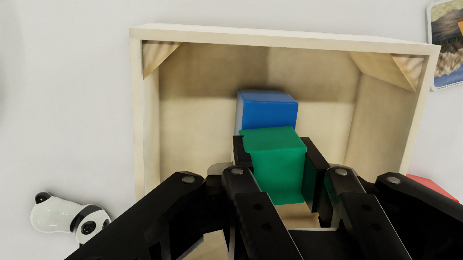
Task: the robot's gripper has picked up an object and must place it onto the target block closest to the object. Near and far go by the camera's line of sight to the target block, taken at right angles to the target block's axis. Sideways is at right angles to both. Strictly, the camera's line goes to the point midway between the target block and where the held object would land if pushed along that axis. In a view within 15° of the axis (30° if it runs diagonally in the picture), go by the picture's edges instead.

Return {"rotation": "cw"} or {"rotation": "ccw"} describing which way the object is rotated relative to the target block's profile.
{"rotation": "ccw"}
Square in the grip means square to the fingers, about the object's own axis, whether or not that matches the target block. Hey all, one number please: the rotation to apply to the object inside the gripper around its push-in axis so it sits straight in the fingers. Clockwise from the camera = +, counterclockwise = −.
5°
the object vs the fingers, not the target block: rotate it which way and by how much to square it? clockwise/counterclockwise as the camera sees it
clockwise, 5°
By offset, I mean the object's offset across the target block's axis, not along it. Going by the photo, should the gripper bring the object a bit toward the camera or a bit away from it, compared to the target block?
A bit away from the camera, 1.0 mm.
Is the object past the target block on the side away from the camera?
No
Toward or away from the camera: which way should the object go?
Away from the camera
